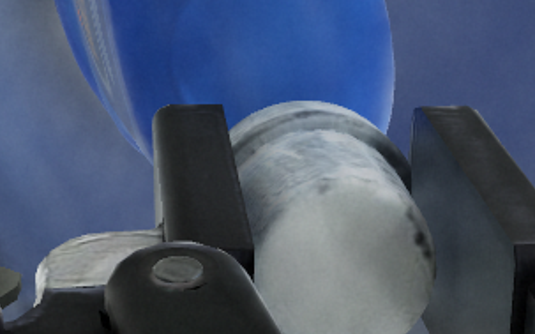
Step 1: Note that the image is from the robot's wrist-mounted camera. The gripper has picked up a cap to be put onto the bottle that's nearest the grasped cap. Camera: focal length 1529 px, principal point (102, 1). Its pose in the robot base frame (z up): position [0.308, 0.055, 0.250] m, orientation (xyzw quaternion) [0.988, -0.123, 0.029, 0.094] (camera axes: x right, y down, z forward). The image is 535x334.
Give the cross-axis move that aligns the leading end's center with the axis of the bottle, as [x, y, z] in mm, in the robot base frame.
[4.6, 5.5, 0.0]

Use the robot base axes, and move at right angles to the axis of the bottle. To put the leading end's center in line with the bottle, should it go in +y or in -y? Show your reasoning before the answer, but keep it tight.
Move right ≈ 3.2 mm, along [0.97, -0.24, 0.00]
Move down in the image ≈ -6.5 mm, along [-0.24, -0.97, 0.00]
y: 3.2 × -0.24 + -6.5 × -0.97 = 5.5 mm
=> +y

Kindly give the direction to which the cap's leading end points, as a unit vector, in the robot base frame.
[0.02, -0.06, -1.00]

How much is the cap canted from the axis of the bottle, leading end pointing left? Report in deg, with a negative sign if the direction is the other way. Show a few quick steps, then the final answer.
Leading end at (301, 207)
20 mm back along its center line: (336, 258)
If it were straight, that would be at (342, 267)
The difference has a component of 6.0 px left
At about 9.52 px/mm, that's 6.0 / 9.52 = 0.6 mm
Its tail end leans asin(0.6 / 20) = 2° that way, so its leading end points right
=> -2

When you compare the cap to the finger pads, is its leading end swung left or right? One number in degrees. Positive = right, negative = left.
-1

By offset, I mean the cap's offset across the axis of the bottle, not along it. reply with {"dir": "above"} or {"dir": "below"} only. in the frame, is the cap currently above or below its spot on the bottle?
{"dir": "below"}

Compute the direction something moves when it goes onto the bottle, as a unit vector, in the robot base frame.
[0.00, 0.00, -1.00]

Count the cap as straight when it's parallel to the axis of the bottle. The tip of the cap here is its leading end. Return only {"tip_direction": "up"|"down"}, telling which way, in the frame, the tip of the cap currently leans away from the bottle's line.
{"tip_direction": "down"}

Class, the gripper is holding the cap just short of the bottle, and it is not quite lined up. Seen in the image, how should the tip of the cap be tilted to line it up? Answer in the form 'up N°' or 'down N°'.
up 3°

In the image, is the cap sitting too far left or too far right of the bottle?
Left

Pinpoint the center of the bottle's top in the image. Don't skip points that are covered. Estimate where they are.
(281, 94)

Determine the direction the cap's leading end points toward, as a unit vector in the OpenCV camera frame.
[-0.05, -0.13, 0.99]

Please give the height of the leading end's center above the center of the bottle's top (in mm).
28.2

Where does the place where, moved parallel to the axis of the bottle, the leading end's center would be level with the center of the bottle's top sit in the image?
(257, 142)
